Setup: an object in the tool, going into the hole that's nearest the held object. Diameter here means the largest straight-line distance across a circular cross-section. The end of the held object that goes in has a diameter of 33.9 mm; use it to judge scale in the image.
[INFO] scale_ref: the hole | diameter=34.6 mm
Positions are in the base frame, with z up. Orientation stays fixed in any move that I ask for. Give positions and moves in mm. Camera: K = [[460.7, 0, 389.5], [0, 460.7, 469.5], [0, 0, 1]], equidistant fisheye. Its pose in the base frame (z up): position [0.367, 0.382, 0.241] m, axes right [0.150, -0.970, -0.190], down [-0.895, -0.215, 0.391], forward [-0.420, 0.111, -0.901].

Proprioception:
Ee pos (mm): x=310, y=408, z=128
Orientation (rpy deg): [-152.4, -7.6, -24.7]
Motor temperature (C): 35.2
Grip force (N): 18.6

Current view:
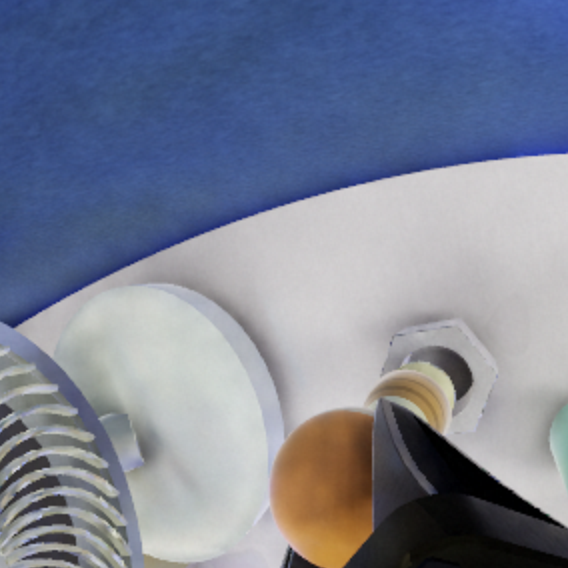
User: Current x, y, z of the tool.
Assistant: x=310, y=408, z=128
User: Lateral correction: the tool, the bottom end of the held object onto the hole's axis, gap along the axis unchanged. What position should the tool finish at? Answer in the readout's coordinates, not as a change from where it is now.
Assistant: x=313, y=403, z=128
